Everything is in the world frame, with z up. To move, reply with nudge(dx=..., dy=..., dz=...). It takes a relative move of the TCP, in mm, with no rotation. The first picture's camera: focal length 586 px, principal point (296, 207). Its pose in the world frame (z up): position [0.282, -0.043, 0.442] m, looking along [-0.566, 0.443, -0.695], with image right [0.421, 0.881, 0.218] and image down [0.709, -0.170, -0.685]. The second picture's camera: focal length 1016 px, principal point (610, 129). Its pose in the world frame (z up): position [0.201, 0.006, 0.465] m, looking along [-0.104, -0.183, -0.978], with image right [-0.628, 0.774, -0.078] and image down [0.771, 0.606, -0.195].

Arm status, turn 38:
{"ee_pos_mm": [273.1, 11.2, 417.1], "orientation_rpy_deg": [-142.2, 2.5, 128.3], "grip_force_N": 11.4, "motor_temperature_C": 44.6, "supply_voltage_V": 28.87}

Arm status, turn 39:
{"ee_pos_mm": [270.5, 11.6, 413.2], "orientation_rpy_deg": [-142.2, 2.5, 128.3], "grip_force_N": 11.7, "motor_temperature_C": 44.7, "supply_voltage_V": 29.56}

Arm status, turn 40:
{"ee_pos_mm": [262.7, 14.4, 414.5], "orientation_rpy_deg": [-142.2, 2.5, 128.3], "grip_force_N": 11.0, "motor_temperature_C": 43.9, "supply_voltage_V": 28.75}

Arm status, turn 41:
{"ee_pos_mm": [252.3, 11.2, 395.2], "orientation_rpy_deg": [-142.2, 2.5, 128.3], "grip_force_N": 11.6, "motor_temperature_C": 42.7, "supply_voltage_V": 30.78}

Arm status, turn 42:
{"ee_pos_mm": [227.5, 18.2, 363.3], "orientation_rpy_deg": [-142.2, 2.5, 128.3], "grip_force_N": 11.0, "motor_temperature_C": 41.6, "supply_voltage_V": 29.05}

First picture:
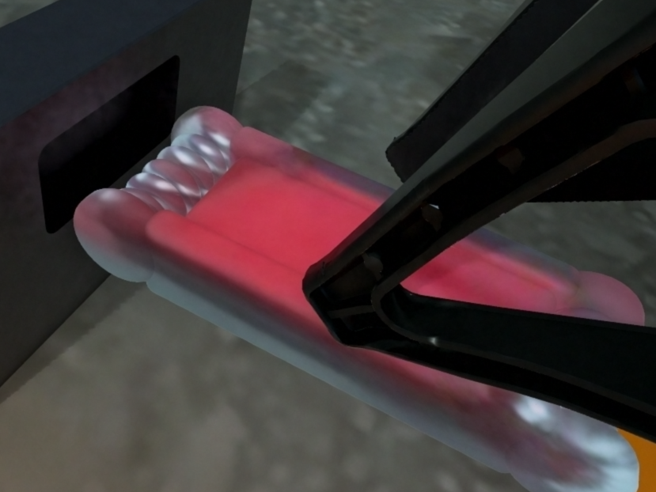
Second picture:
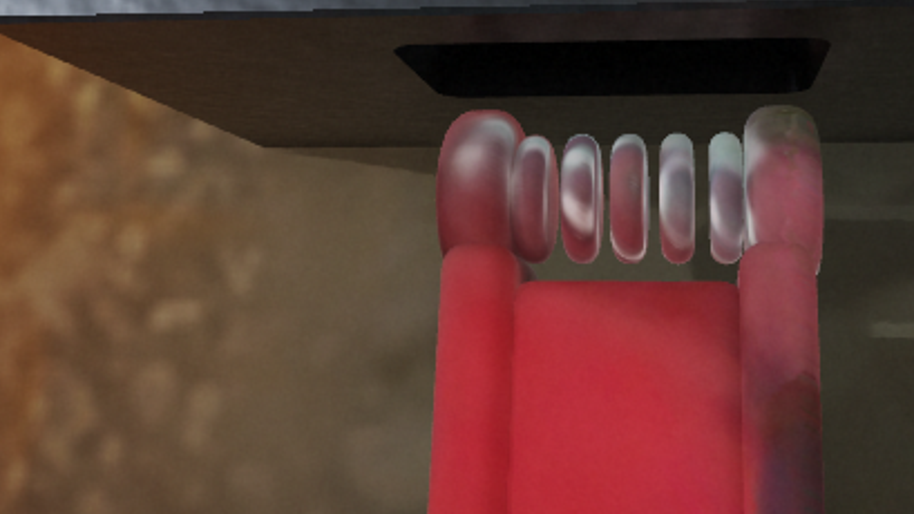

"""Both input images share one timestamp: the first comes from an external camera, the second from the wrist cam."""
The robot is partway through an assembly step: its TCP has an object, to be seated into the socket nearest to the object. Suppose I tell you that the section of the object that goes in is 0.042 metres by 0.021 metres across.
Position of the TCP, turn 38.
[273.1, 11.2, 417.1]
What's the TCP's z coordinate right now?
363.3 mm
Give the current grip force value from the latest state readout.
11.0 N
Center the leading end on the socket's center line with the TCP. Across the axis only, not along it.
nudge(dx=0.9, dy=-1.1, dz=8.3)
